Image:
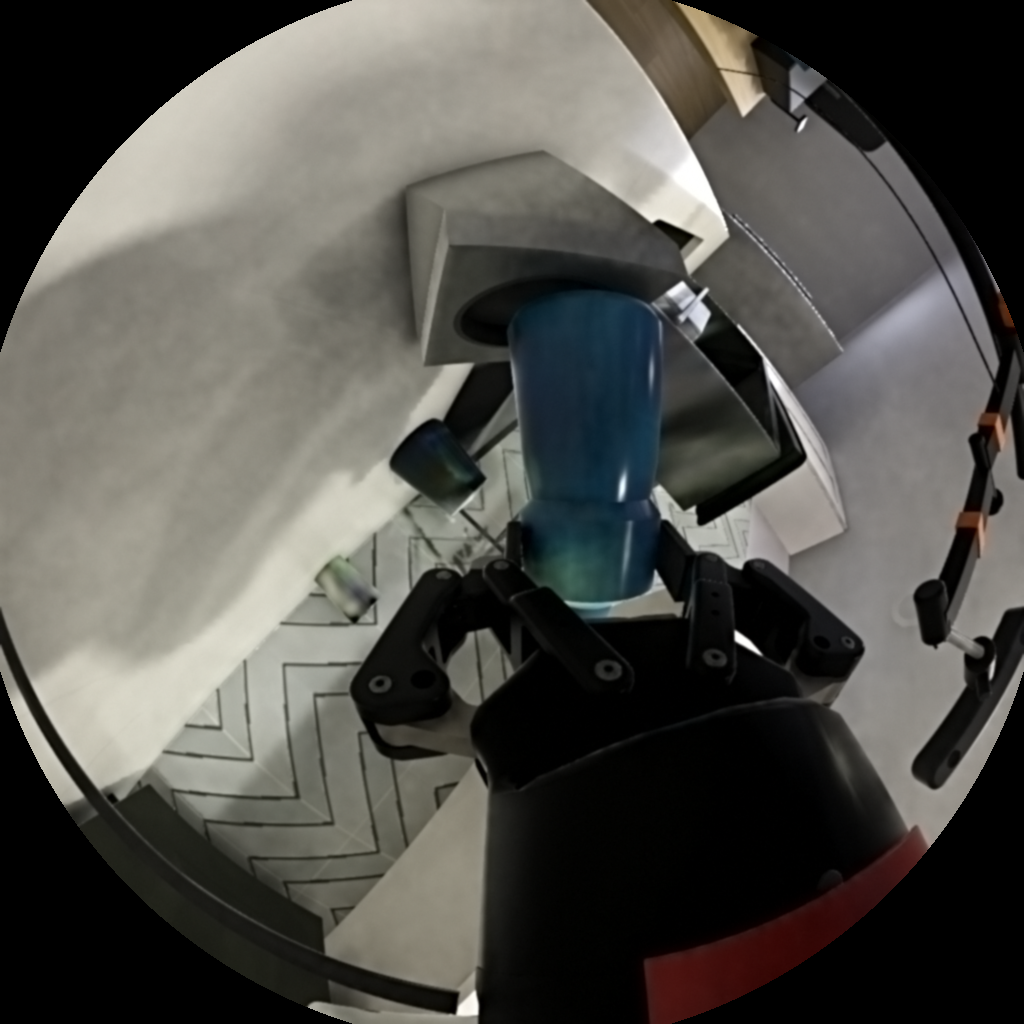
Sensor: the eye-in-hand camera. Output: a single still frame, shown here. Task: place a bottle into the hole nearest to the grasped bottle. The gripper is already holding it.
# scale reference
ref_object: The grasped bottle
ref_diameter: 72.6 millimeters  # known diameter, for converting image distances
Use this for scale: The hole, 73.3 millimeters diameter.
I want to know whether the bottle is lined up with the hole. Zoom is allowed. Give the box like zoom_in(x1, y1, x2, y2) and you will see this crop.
zoom_in(270, 180, 780, 690)
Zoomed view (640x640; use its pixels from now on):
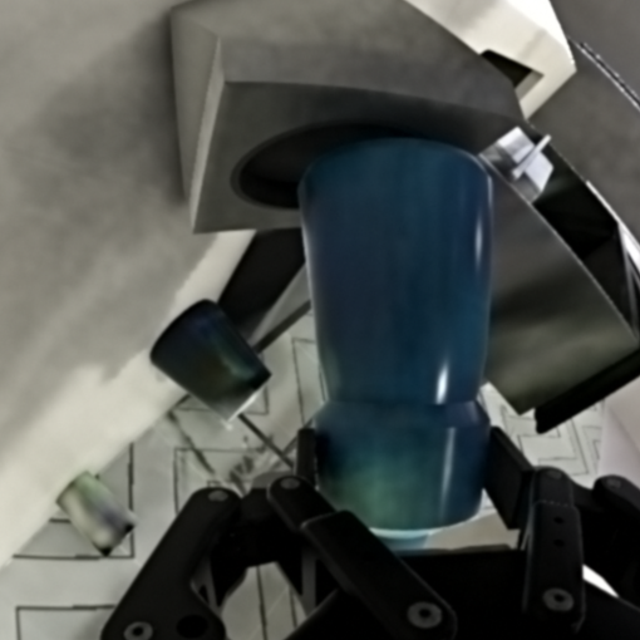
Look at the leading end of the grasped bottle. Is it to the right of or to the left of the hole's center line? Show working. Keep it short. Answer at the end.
Leading end at (395, 177), hole at (334, 172)
Gap along the axis ≈ 6.5 mm
Pushed straight in, it lands at (391, 162)
Its miss has a component of 57.9 px right
Scale that way ≈ 2.62 px/mm
Offset = 57.9 / 2.62 = 22.1 mm
Final answer: Right
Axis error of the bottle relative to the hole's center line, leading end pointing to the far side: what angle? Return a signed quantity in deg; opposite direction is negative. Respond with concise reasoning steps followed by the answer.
If it were straight, the bottle would be seen about 66° from end-on
It's seen about 67° from end-on
Its tail end leans 67 - 66 = 1° to the far side, so its leading end points to the near side
Final answer: -1
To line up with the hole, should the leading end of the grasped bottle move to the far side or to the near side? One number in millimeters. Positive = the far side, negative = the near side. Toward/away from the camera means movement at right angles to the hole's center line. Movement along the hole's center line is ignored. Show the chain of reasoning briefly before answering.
Leading end at (395, 177), hole at (334, 172)
Gap along the axis ≈ 6.5 mm
Pushed straight in, it lands at (391, 162)
Its miss has a component of 0.3 px to the near side
Scale that way ≈ 1.09 px/mm
Offset = 0.3 / 1.09 = 0.3 mm
Final answer: 0.3
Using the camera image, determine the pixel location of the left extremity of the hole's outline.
(243, 193)
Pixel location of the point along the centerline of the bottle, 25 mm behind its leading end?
(398, 239)
